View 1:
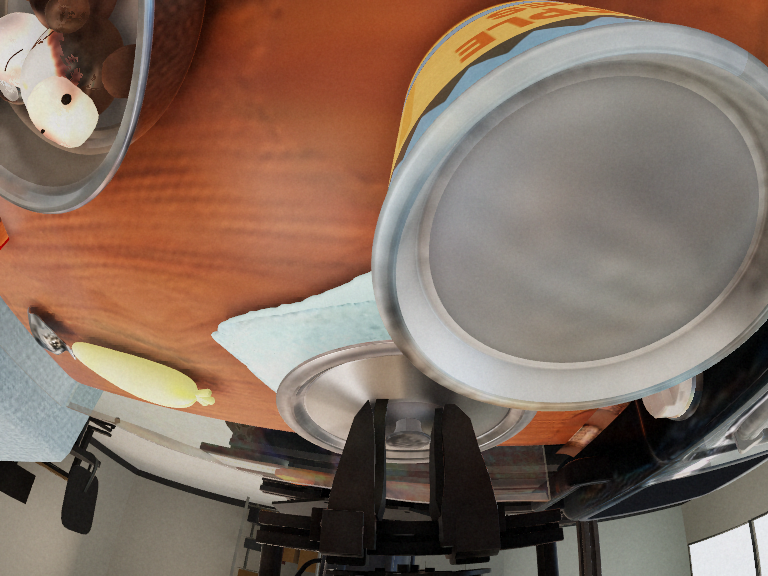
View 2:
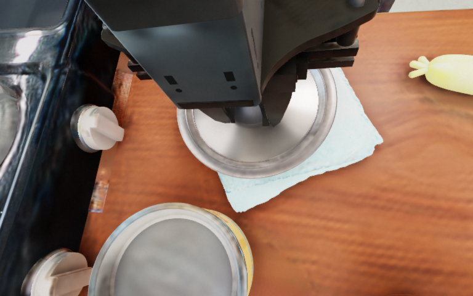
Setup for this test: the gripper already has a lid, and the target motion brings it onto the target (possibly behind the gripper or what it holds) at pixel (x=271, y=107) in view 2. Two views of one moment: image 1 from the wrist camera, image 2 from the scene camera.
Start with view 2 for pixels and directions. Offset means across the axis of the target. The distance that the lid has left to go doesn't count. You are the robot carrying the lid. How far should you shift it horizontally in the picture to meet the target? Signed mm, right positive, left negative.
+11.8 mm
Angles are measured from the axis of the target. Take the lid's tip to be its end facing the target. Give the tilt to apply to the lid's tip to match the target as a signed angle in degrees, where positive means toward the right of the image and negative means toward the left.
-3°
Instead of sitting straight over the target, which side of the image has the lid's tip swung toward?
Right
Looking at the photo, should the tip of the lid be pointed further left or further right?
It should be pointed further left.
